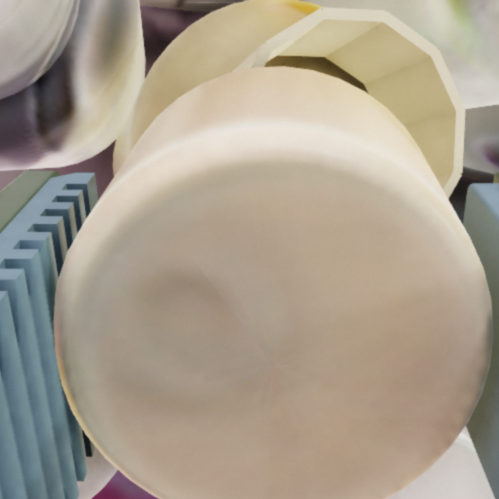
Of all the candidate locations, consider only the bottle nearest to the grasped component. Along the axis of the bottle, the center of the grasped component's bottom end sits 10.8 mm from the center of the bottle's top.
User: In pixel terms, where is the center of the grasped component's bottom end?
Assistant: [277, 238]

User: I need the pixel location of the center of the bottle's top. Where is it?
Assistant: [352, 141]

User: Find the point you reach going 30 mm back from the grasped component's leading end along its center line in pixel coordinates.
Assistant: [279, 352]

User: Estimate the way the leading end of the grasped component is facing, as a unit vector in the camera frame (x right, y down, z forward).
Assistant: [-0.02, -0.50, 0.86]

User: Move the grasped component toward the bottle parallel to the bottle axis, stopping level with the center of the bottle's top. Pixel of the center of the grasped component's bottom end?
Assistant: [260, 234]

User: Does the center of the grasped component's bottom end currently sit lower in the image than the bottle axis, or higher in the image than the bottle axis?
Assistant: lower

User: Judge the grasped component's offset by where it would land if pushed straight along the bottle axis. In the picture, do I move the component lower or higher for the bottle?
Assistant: Move it higher in the picture.

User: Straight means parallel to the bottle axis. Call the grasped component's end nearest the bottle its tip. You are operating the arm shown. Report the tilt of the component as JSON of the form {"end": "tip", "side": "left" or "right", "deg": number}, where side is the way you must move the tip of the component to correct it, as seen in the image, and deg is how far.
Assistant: {"end": "tip", "side": "left", "deg": 12}

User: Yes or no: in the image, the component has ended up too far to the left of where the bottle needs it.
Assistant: Yes

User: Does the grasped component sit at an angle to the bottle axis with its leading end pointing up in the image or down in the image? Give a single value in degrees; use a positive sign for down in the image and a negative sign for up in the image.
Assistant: -16

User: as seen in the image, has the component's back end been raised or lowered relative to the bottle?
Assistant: it's been lowered.

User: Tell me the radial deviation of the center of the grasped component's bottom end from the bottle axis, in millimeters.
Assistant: 18 mm
